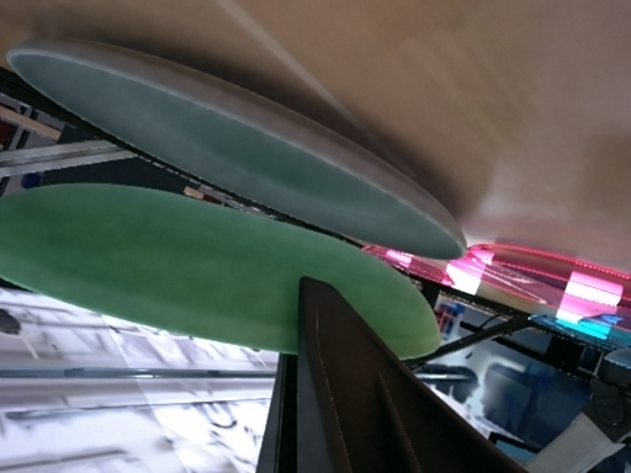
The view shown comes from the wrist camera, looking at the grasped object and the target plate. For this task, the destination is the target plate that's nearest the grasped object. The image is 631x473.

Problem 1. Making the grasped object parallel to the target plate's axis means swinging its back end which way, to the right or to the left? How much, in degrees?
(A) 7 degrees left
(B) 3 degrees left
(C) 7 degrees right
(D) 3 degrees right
A
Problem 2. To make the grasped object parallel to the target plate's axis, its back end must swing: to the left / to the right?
left
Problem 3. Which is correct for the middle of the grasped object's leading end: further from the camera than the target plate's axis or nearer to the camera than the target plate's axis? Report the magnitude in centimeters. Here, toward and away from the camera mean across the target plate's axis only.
Unclear from this view: probably between 1.40 cm nearer and 1.50 cm further. A closer look or another angle would help.
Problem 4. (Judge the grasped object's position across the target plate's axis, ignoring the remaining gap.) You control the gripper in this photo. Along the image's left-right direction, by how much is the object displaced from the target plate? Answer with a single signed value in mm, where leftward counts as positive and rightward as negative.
-1.2 mm
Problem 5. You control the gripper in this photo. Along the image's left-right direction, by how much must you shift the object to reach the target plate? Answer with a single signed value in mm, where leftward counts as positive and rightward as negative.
+1.2 mm
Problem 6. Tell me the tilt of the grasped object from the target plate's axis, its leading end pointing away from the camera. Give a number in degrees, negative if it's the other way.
-1
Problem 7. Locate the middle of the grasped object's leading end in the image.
(251, 215)
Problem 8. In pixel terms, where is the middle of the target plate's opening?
(260, 188)
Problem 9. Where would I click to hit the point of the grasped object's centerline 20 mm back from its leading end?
(243, 245)
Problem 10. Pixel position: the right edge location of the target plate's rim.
(425, 257)
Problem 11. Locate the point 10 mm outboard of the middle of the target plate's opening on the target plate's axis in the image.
(255, 201)
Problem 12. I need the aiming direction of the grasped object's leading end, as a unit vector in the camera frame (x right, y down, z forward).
[0.26, -0.97, 0.01]
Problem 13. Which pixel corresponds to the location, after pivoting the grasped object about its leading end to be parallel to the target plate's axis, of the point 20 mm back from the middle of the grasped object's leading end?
(239, 244)
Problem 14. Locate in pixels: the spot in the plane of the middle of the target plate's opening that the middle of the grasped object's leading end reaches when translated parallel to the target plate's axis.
(262, 187)
